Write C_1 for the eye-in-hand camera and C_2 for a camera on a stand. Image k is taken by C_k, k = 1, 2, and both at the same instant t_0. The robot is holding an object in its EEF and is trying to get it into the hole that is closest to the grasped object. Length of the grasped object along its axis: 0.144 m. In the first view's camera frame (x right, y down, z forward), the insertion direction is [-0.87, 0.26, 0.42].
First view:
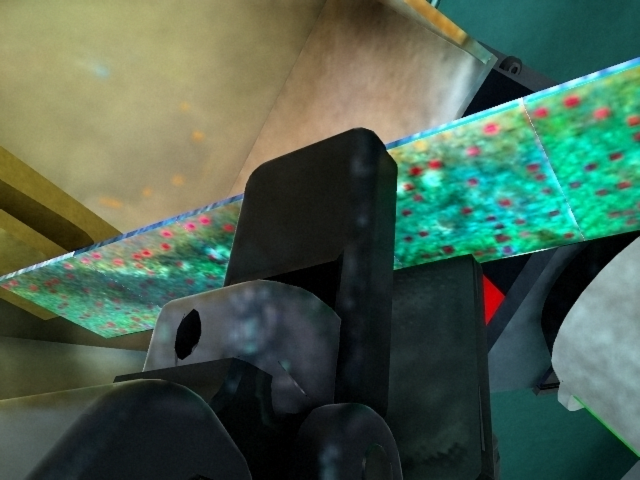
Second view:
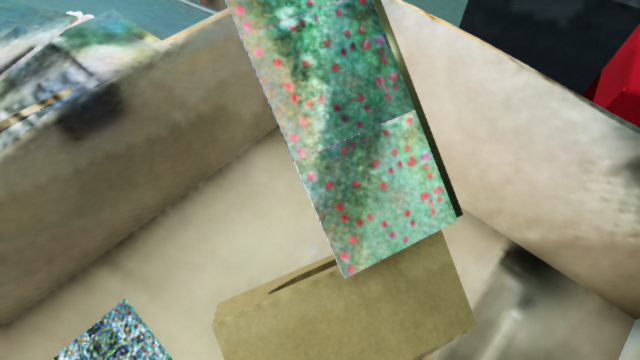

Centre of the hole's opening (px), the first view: x=31, y=211
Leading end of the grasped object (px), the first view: x=62, y=308
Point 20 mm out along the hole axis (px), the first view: x=88, y=187
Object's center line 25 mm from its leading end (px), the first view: x=131, y=290
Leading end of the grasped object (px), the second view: x=405, y=244
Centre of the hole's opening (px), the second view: x=330, y=264
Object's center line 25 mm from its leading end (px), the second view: x=365, y=146
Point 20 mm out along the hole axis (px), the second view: x=305, y=196
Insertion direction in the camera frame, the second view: [0.35, 0.94, 0.01]
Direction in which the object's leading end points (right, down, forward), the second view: [0.39, 0.92, 0.11]
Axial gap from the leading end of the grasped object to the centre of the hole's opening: 1.6 mm
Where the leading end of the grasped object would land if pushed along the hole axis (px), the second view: x=407, y=251
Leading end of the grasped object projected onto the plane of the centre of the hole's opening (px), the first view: x=57, y=309
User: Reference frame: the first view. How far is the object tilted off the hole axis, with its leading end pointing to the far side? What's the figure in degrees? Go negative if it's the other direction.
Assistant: 6
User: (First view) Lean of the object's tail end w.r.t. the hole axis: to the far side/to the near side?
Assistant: Near side
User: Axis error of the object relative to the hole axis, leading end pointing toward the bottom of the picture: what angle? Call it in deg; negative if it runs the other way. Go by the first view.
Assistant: -1
